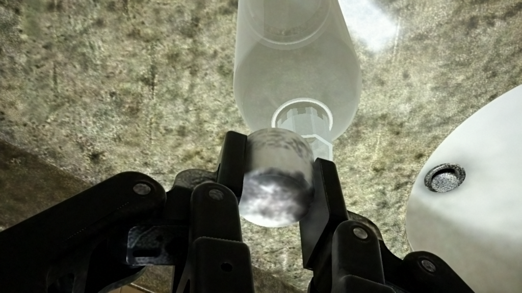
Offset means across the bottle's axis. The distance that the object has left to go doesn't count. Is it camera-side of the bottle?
Yes.

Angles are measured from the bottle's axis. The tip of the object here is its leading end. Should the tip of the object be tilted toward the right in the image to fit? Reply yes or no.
no

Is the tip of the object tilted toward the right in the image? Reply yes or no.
yes

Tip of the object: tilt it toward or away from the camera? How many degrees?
Toward, 2°

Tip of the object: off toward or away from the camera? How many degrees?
Away, 2°

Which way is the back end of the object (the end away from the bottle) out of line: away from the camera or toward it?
Toward it

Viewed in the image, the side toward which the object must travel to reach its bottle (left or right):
Right
